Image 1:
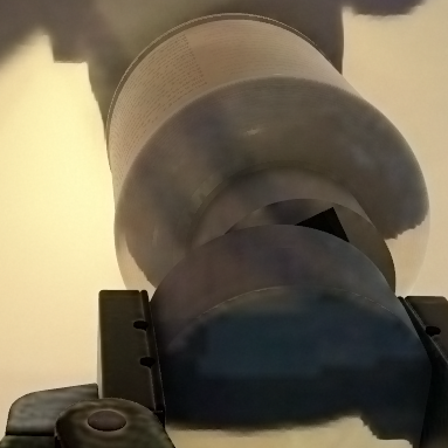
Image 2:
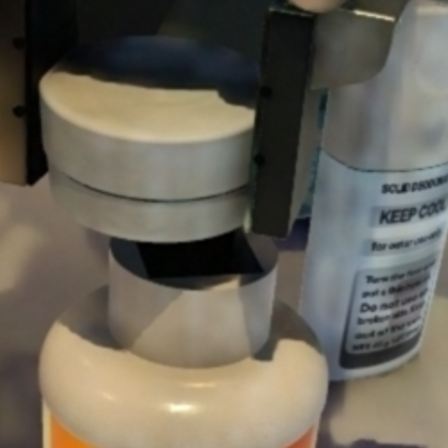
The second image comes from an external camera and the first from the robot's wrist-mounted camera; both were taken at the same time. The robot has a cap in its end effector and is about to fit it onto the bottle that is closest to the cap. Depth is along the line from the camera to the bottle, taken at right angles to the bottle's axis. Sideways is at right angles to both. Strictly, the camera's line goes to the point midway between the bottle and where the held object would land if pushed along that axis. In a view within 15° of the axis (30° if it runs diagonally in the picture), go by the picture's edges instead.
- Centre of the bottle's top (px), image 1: [298, 290]
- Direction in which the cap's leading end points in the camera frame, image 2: [-0.10, 0.78, 0.61]

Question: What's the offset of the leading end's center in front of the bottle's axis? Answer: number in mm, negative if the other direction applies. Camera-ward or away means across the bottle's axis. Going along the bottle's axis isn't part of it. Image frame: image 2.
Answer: 0.6

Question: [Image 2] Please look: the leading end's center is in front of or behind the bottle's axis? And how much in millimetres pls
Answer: In front, 0.6 mm
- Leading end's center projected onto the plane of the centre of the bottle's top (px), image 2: [157, 246]
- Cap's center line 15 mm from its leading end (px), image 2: [161, 104]
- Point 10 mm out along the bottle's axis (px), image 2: [198, 198]
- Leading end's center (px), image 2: [160, 182]
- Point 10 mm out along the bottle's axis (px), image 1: [310, 317]
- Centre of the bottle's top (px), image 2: [195, 247]

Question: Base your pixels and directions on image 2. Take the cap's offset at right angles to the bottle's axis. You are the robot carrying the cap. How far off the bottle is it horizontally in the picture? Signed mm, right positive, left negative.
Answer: -6.8 mm

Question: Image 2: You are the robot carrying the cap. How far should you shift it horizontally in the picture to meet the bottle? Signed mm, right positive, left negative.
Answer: +6.8 mm
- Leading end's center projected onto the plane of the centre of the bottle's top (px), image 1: [256, 303]

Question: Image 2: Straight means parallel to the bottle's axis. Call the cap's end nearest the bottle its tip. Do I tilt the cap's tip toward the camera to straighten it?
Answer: Yes.
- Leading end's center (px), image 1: [269, 339]
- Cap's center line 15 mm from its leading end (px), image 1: [284, 397]

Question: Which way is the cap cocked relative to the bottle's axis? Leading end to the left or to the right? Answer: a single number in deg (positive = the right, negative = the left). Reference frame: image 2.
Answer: 2
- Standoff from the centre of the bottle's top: 12.9 mm

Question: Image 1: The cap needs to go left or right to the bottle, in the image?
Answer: Right

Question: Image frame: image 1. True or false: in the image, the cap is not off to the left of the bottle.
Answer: False

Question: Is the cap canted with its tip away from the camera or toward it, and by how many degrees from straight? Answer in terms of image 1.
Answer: Tip toward the camera, 5°

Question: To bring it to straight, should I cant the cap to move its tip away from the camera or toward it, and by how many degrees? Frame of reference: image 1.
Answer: Tip away from the camera, 5°
